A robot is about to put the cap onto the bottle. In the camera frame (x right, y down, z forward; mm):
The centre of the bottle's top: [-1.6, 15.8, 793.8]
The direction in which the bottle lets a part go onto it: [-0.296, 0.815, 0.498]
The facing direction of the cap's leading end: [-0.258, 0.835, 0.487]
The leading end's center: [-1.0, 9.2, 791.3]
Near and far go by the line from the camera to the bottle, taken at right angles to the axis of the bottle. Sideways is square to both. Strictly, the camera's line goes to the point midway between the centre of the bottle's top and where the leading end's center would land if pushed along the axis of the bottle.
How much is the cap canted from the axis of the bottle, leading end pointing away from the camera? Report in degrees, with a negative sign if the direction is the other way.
-0.7

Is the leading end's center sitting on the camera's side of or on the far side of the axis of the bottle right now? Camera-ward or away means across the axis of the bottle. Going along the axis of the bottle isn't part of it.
far side

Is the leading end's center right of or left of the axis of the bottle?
left

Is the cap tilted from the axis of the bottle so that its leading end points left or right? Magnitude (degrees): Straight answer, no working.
right, 2.5°
